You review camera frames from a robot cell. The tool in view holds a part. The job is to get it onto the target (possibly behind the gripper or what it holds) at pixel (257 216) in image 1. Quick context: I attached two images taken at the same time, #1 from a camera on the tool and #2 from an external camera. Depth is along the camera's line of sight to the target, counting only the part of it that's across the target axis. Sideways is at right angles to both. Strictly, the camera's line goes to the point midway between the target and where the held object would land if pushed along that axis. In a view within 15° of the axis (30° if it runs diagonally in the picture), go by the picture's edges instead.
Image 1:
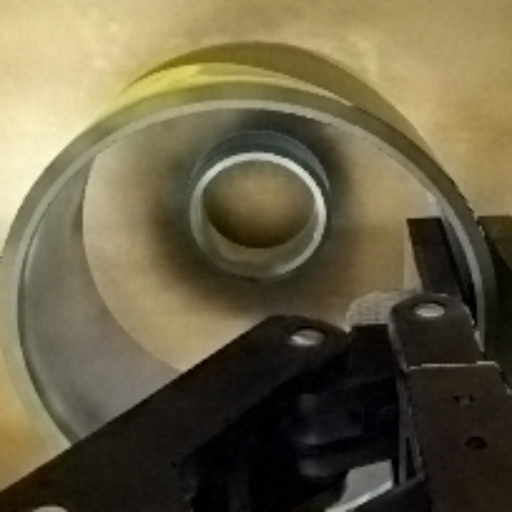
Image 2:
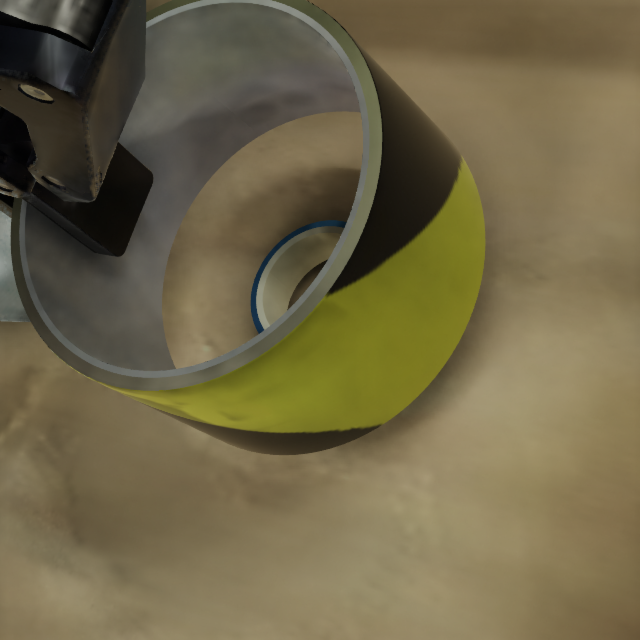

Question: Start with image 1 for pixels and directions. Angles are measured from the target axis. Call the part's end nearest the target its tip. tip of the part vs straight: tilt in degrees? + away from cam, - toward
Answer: +5°
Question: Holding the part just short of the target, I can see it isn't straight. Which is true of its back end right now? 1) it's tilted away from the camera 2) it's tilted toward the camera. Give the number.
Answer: 2
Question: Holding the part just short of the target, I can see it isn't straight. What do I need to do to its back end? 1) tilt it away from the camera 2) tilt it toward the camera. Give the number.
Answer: 1
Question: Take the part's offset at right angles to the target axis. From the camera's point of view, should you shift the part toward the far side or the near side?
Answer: The near side
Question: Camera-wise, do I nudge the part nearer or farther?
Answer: nearer
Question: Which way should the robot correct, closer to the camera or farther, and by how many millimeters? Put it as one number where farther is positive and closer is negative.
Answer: -1.8 mm
